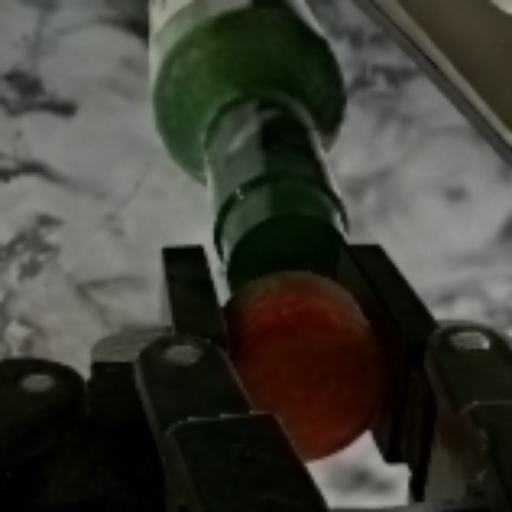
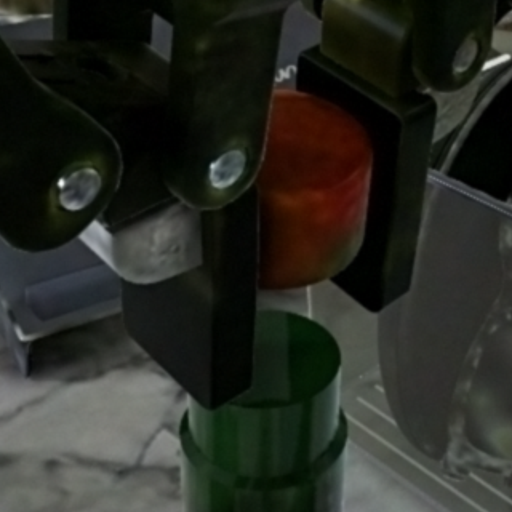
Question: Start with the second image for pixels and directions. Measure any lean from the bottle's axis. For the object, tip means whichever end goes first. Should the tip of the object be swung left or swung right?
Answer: It should be swung right.

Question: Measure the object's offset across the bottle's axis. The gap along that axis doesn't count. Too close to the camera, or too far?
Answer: Too far.

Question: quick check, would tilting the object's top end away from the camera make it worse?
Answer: no

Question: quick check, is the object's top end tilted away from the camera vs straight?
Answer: no

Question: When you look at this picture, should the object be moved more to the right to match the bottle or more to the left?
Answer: left

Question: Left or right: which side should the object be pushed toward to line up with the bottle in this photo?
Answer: left

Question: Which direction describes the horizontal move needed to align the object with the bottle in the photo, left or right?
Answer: Left
